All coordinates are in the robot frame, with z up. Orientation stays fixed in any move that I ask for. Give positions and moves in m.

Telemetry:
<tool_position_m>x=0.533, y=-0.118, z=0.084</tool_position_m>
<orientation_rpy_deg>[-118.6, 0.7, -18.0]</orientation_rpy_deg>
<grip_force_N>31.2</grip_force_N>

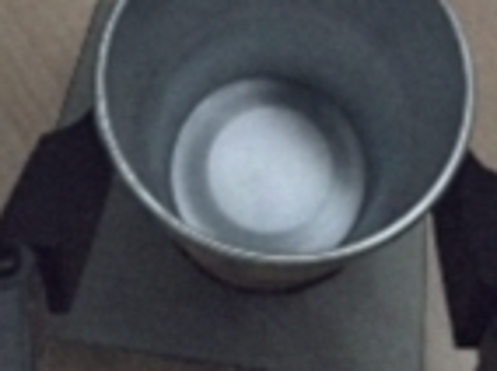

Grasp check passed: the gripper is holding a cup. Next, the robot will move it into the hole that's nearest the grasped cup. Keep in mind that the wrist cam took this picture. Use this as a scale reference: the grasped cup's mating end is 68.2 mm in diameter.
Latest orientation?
[-118.6, 0.7, -18.0]
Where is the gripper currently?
x=0.533, y=-0.118, z=0.084
